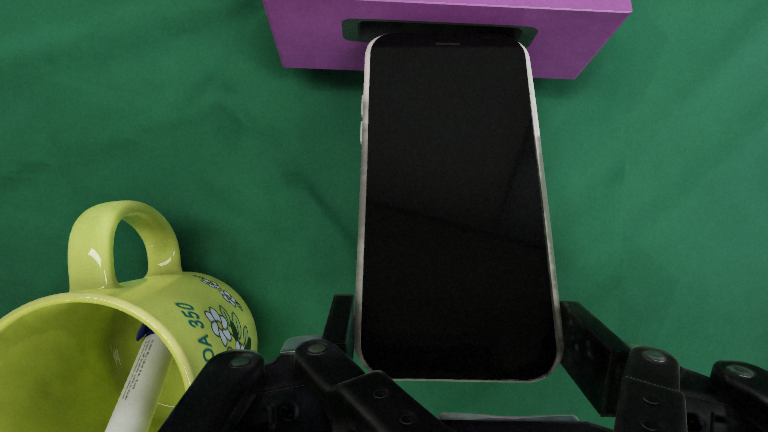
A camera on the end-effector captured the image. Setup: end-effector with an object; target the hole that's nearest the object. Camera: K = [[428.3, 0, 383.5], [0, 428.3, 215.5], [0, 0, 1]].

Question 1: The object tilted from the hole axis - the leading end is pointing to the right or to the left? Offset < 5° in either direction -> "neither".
neither
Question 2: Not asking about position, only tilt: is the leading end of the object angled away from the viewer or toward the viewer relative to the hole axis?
away
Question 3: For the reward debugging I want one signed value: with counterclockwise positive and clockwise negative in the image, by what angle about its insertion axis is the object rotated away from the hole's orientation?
2°
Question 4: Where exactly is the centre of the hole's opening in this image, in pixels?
x=438, y=34
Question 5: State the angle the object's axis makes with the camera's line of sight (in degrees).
48°
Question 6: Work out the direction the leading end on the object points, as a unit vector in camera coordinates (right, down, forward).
[0.02, -0.94, 0.33]
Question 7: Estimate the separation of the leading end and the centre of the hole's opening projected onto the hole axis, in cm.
0.30 cm
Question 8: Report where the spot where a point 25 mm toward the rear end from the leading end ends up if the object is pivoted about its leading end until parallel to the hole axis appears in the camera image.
x=446, y=87
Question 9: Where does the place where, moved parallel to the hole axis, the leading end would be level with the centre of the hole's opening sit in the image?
x=445, y=34
